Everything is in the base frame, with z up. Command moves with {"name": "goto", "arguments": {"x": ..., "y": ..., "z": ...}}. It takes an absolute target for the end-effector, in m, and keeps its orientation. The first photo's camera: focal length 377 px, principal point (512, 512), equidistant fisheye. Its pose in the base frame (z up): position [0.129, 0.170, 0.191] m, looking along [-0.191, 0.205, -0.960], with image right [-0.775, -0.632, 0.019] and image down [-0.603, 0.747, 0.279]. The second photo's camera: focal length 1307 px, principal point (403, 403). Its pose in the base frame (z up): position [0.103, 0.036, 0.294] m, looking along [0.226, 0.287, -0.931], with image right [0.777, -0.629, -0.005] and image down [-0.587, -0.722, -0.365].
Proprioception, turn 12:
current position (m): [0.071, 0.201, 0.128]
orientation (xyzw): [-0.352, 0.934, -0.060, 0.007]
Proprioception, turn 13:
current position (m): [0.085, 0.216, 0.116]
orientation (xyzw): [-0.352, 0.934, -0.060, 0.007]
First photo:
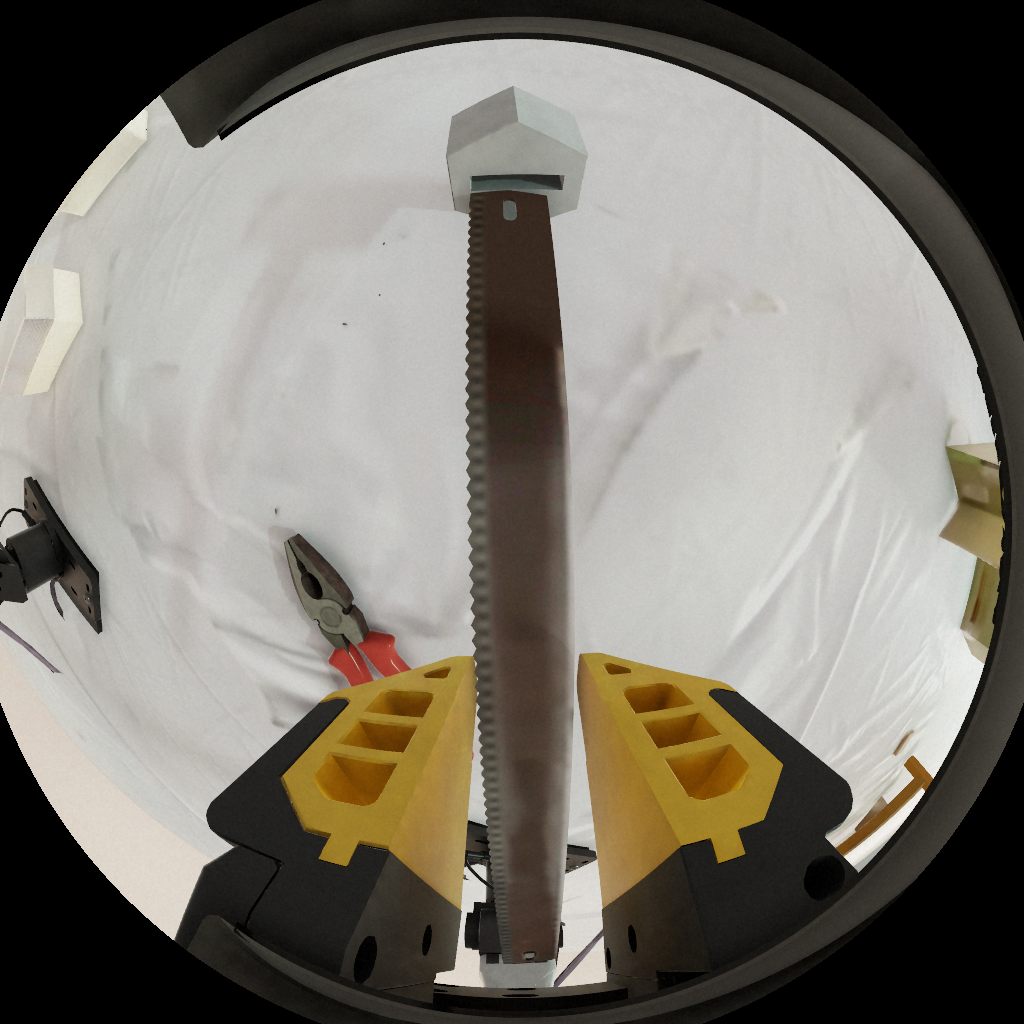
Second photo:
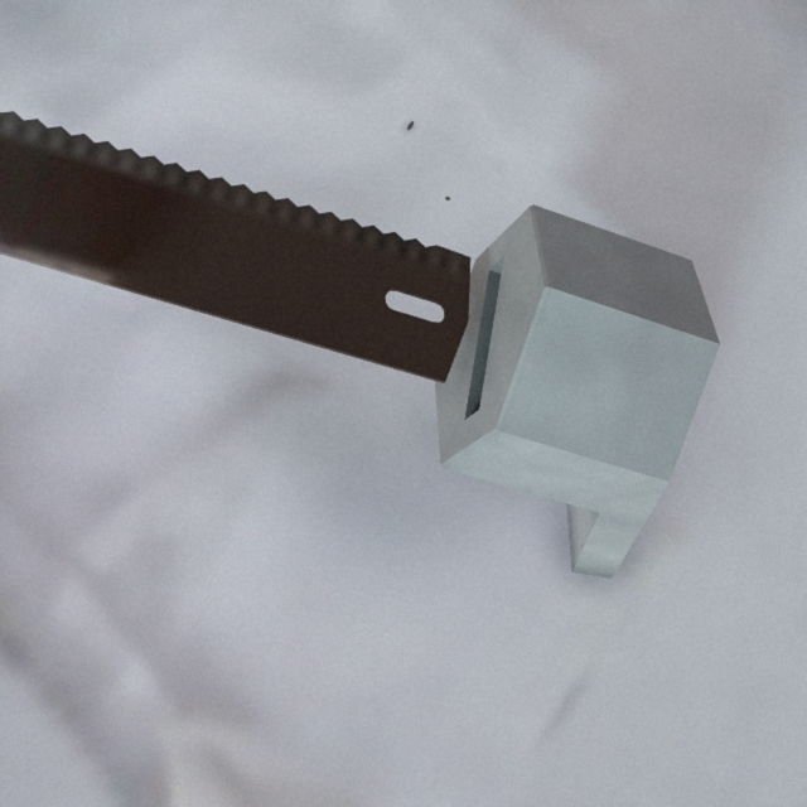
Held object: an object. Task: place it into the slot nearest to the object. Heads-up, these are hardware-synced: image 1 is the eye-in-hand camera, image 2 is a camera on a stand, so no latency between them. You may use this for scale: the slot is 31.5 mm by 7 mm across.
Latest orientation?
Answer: [-0.352, 0.934, -0.060, 0.007]
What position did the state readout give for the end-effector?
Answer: [0.085, 0.216, 0.116]
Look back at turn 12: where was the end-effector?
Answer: [0.071, 0.201, 0.128]
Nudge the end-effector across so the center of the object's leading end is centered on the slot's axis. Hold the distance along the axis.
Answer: {"name": "goto", "arguments": {"x": 0.083, "y": 0.213, "z": 0.118}}
